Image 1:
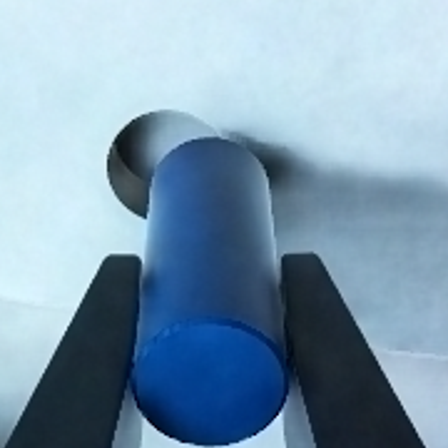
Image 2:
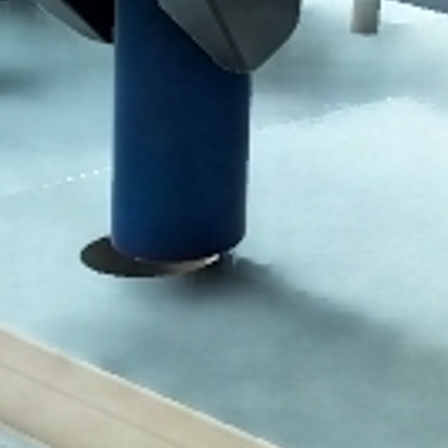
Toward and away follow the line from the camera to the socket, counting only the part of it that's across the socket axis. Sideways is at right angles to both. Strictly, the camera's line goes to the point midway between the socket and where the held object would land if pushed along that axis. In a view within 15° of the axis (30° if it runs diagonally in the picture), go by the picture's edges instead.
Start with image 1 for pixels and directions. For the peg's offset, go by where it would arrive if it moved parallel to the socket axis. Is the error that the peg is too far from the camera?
Yes

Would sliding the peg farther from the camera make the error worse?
Yes

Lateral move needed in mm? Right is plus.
-5.8 mm

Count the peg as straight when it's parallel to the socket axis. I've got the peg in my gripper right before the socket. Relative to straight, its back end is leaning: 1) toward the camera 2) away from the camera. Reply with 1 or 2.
2

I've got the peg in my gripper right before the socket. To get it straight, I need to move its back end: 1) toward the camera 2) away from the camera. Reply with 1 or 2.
1

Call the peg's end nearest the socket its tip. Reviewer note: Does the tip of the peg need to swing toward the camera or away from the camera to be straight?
The tip needs to swing 2.1° away from the camera.
